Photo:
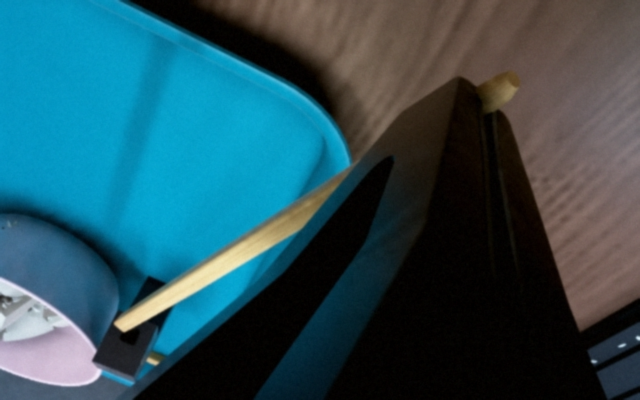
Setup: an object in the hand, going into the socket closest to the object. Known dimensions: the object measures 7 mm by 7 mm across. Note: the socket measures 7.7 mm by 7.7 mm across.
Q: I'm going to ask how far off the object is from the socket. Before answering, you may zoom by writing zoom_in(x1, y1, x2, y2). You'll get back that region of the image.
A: zoom_in(70, 280, 170, 380)
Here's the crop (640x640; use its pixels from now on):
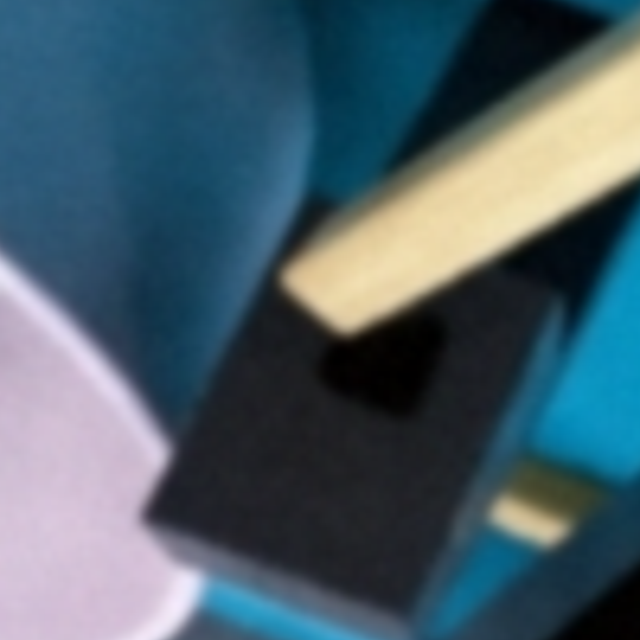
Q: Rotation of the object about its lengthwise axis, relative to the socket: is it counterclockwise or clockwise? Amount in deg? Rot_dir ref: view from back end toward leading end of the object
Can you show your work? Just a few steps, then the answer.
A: Across its leading end, its midline runs from x=305, y=243 to x=378, y=302
Matched to the socket, that would run from x=298, y=253 to x=385, y=292
So it's rolled about 15° clockwise
So: clockwise, 15°
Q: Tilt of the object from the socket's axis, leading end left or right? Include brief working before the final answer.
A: Leading end at x=342, y=273
50 mm back along its center line: x=508, y=170
If it were straight, that would be at x=308, y=139
The difference has a component of 201.7 px right
At about 16.76 px/mm, that's 201.7 / 16.76 = 12.0 mm
Its back end leans asin(12.0 / 50) = 14° that way, so its leading end points left
So: left
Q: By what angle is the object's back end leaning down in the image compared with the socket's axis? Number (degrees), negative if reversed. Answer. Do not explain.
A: 1
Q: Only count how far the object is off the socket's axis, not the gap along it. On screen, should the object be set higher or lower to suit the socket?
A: lower
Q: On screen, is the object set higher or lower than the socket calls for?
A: higher
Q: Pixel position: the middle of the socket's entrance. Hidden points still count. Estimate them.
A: x=383, y=352
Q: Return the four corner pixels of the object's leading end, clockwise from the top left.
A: x=338, y=206, x=410, y=265, x=346, y=340, x=272, y=280
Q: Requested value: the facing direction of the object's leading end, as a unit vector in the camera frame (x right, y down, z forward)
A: [-0.50, 0.31, 0.81]
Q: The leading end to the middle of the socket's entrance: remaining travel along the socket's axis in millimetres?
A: Can't tell exactly from nearly end-on: probably 0 to 9 mm. A side view would settle it.
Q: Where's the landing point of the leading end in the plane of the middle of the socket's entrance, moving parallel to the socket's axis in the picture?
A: x=345, y=284
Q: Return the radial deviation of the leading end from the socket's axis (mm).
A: 6.0 mm
